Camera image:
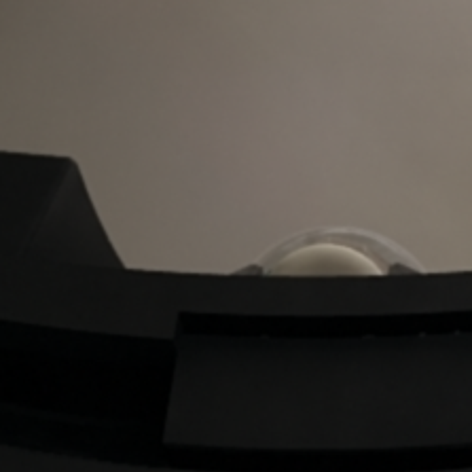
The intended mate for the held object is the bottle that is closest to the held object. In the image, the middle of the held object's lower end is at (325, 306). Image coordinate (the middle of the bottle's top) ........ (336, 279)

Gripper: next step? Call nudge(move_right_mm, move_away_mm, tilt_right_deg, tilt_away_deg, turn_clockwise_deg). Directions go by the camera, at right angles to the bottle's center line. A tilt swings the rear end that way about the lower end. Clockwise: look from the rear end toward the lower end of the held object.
nudge(2.4, 9.6, 0, 23, 0)

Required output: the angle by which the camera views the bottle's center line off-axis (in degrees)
20 degrees

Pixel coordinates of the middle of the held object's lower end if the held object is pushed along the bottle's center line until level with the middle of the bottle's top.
(326, 317)
